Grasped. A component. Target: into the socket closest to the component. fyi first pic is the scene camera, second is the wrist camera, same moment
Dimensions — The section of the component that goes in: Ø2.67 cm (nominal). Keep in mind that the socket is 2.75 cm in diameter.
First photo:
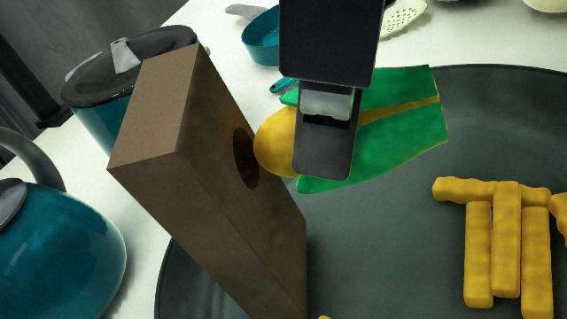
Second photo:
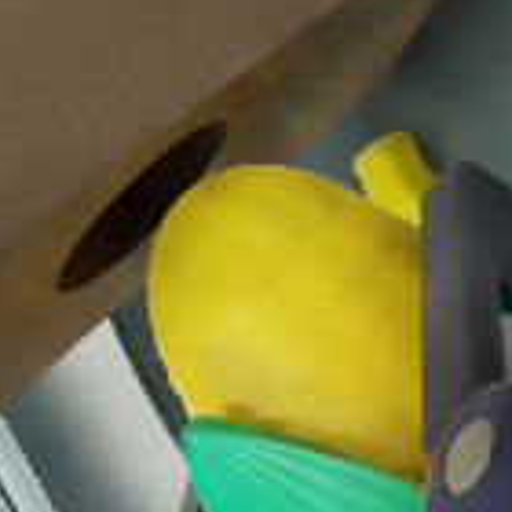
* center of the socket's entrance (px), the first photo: [246, 158]
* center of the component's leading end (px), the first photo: [255, 153]
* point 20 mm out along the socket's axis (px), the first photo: [291, 147]
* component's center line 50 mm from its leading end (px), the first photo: [368, 118]
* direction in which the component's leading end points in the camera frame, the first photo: [-0.92, 0.28, 0.27]
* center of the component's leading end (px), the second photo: [182, 199]
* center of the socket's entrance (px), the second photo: [146, 205]
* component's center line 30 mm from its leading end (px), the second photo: [367, 386]
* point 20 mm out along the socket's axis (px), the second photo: [264, 325]
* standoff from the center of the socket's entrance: 3 mm
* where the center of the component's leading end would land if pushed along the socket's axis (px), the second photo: [165, 182]
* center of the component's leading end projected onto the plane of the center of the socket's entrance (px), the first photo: [249, 155]
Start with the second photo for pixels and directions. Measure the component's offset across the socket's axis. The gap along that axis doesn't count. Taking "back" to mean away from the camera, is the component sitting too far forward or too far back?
too far forward
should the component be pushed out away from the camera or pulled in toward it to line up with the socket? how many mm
pushed out away from the camera, 2 mm
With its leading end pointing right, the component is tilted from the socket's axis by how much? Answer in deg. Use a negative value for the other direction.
1
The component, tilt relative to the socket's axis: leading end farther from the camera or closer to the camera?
farther
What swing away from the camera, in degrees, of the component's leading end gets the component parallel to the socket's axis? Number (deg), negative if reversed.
-3
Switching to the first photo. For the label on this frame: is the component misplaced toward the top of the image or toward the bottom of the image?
Top
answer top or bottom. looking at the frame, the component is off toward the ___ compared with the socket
top
